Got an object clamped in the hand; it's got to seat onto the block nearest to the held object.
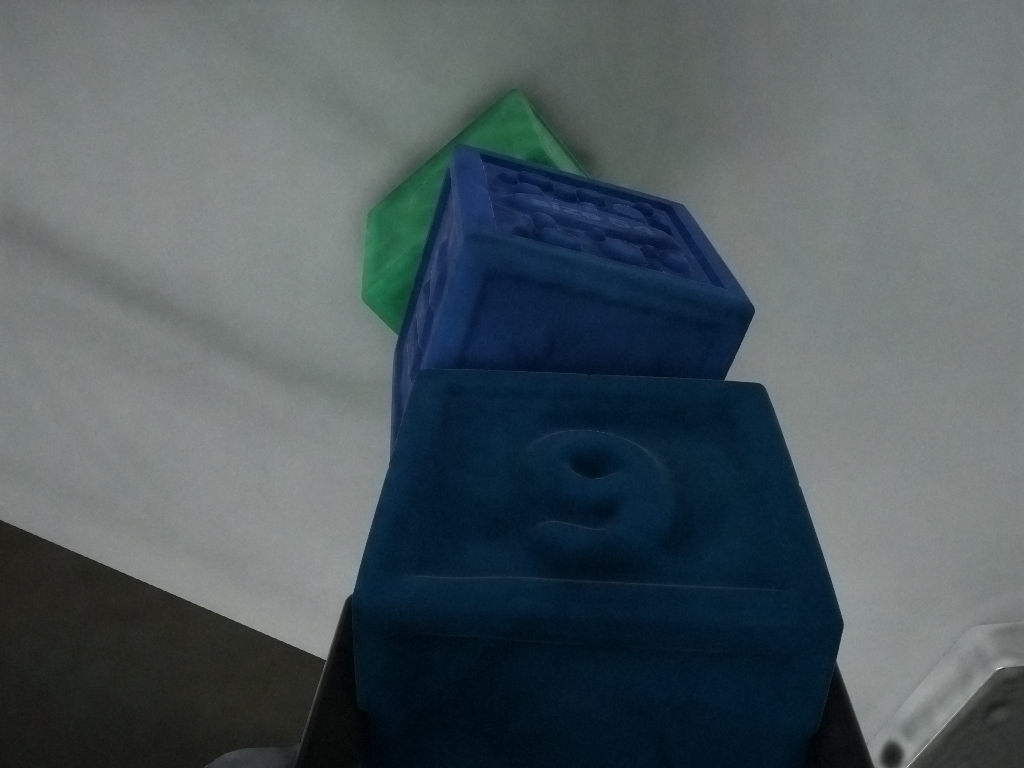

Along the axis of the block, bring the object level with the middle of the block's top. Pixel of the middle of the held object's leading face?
(564, 446)
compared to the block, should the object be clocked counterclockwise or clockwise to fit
clockwise
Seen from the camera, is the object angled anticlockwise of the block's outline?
Yes
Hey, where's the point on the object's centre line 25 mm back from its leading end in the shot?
(581, 612)
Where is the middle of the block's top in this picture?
(567, 404)
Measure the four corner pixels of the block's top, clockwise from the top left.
(465, 233), (761, 309), (650, 543), (387, 493)
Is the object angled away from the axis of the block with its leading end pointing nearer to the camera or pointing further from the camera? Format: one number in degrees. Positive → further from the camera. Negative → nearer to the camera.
2
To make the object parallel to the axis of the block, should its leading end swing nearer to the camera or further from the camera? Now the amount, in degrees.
Nearer, 2°
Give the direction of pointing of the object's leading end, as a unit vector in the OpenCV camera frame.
[0.05, -0.50, 0.87]
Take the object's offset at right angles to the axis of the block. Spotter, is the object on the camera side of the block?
No
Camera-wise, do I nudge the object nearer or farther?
nearer
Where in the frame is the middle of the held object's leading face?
(579, 509)
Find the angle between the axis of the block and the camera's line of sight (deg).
33°
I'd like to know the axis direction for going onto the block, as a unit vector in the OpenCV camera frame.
[-0.09, -0.51, 0.86]
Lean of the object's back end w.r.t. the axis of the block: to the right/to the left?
Left
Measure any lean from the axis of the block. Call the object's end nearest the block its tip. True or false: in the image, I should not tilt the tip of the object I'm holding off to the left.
False
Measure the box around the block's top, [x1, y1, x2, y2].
[387, 233, 761, 543]
